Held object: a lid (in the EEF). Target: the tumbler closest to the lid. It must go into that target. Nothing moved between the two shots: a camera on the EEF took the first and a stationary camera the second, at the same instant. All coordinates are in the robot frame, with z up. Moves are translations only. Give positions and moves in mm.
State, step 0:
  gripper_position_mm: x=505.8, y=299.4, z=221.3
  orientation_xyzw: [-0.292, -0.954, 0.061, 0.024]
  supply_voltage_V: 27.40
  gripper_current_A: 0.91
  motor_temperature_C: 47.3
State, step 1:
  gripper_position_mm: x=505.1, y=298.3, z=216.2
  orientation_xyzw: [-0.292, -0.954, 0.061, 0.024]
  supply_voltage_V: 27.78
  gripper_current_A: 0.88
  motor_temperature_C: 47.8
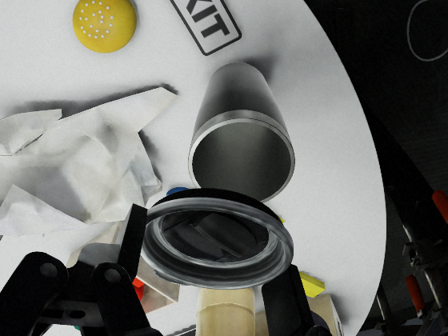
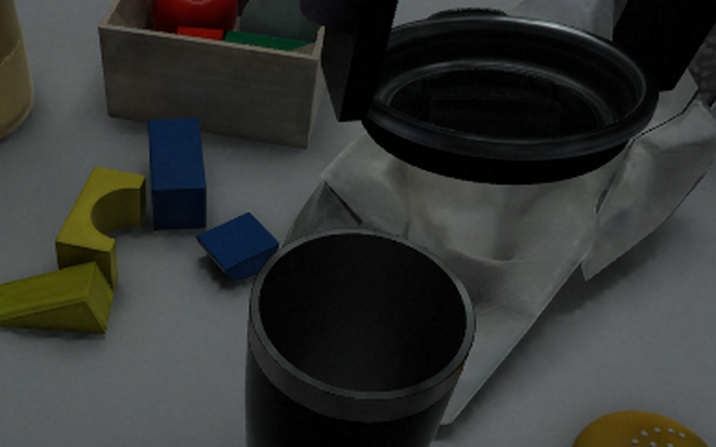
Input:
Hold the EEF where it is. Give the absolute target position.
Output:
x=505.1, y=298.3, z=216.2

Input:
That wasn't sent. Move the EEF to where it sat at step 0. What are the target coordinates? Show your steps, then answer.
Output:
Now at x=505.1, y=298.3, z=216.2
Move by x=0.7, y=1.1, z=5.1
x: 505.1 + 0.7 = 505.8
y: 298.3 + 1.1 = 299.4
z: 216.2 + 5.1 = 221.3
Answer: x=505.8, y=299.4, z=221.3
